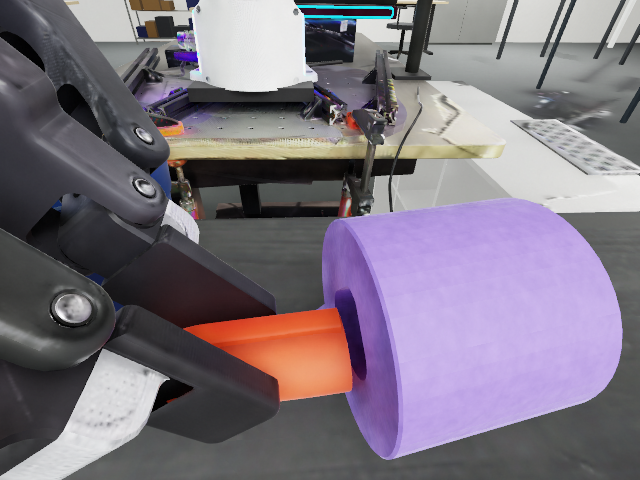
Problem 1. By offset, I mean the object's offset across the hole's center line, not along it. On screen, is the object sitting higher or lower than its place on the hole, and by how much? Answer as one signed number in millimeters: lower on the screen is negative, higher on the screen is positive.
-3.3 mm

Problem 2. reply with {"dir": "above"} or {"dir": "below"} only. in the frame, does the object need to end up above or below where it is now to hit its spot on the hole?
{"dir": "above"}

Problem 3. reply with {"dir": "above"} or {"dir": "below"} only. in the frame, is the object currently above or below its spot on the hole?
{"dir": "below"}

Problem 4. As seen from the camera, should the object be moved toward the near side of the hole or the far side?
near

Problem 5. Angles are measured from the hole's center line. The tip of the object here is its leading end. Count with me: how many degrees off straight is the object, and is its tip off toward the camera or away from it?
4 degrees, toward the camera.

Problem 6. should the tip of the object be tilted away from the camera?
yes

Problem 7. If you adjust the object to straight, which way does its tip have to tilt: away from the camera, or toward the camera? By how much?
Away from the camera, 4 degrees

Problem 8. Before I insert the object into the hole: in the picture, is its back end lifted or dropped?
Lifted

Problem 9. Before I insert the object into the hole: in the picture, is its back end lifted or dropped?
Lifted
